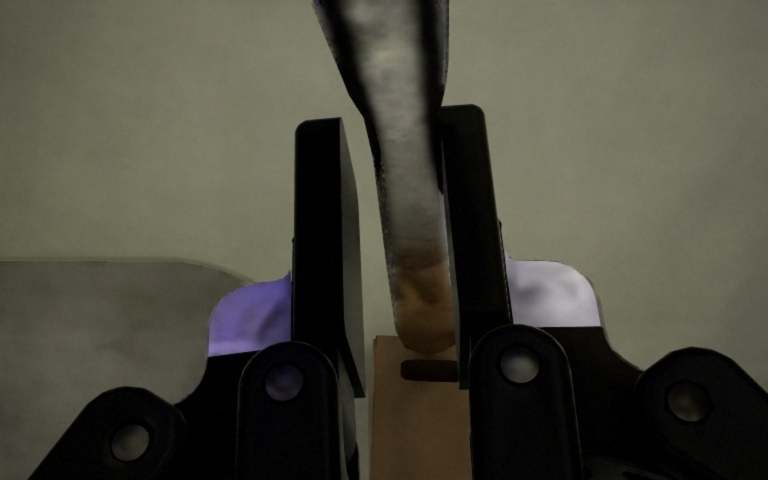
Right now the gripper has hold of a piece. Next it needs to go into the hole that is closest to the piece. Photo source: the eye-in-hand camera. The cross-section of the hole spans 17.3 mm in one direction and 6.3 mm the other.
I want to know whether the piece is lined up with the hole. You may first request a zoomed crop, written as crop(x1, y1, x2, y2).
crop(210, 140, 530, 460)
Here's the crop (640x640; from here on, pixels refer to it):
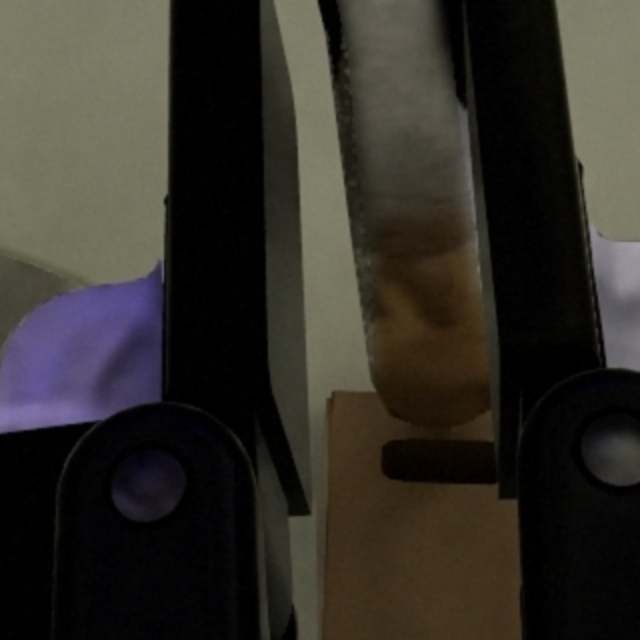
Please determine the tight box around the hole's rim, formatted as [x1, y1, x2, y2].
[380, 438, 518, 484]
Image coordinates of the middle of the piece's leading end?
(443, 416)
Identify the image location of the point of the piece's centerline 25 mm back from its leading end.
(434, 348)
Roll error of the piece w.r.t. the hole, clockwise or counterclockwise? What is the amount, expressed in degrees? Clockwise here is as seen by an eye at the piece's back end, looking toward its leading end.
5 degrees counterclockwise
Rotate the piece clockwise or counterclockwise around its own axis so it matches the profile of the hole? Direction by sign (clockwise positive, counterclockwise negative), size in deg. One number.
5
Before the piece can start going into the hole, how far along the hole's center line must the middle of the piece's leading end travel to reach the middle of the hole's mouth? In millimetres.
4 mm
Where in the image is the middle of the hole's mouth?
(449, 461)
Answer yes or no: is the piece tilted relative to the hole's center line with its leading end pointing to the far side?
yes
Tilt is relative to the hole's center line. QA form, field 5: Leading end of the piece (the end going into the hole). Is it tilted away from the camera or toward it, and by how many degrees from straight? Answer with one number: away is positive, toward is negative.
14°
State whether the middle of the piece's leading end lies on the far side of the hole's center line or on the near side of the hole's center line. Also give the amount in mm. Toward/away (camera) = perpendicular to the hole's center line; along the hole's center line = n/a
4 mm to the far side
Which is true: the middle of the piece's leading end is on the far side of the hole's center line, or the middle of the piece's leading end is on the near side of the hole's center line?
far side
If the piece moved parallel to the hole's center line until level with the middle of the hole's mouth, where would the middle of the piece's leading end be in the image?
(442, 430)
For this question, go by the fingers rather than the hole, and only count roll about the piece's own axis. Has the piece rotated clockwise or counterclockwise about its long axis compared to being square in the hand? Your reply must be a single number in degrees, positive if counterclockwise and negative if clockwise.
2
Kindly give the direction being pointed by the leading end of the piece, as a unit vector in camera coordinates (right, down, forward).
[0.09, 0.42, 0.91]
